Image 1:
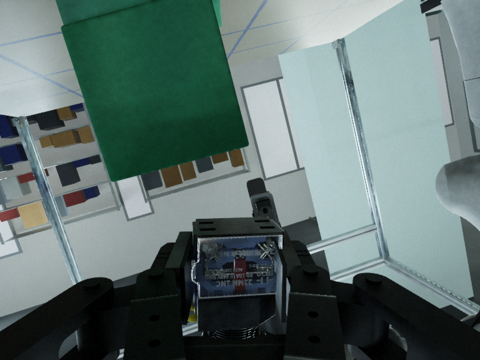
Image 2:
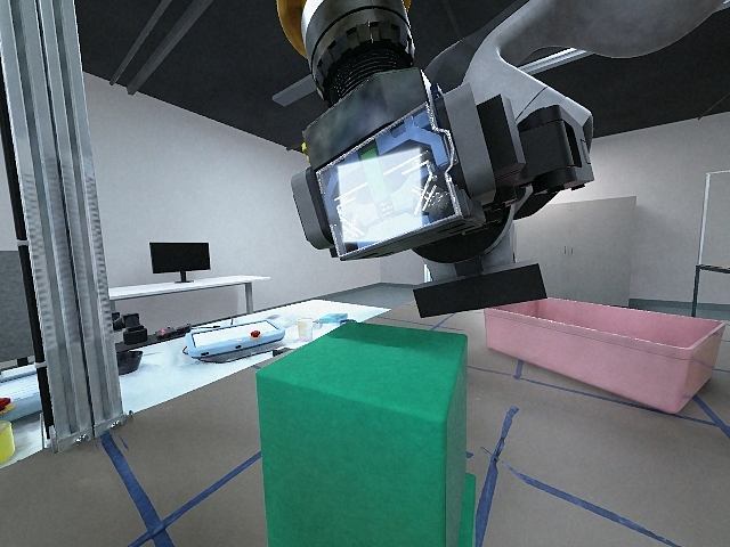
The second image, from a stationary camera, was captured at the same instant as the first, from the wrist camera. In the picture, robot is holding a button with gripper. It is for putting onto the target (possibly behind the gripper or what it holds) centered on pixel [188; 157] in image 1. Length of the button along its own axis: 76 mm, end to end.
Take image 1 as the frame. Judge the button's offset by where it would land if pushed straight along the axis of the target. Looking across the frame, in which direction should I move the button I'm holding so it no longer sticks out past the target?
To the left.

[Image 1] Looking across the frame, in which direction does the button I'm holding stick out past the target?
To the right.

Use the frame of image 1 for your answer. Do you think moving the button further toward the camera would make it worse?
Yes

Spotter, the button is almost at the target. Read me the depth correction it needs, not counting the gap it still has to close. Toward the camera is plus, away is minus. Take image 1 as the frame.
-2 mm

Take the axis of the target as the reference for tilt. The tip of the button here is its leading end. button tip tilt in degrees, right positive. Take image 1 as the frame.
15
